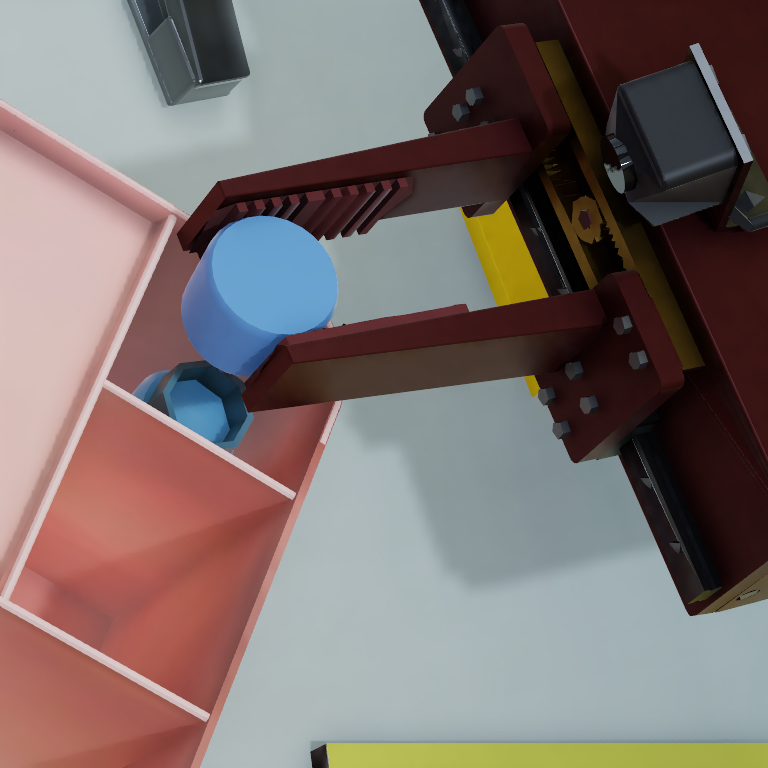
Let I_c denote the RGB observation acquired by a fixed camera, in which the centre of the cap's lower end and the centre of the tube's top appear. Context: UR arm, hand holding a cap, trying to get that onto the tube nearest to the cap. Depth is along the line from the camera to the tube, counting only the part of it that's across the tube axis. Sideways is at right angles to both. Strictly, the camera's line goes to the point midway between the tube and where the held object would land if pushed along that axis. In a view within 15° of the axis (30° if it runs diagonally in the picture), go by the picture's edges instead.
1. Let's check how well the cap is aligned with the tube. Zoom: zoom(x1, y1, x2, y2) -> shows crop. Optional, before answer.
zoom(70, 210, 390, 530)
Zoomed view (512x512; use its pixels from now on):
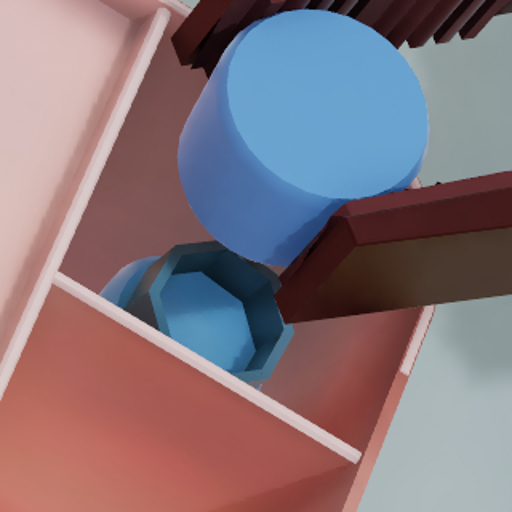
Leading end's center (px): [271, 180]
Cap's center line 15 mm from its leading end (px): [311, 125]
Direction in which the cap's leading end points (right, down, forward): [-0.37, 0.43, 0.82]
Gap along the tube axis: 22.3 mm
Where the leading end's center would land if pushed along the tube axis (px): [193, 242]

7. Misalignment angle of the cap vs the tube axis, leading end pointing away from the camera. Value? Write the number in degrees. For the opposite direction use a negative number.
2

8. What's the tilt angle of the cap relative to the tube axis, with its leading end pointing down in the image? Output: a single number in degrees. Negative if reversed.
8
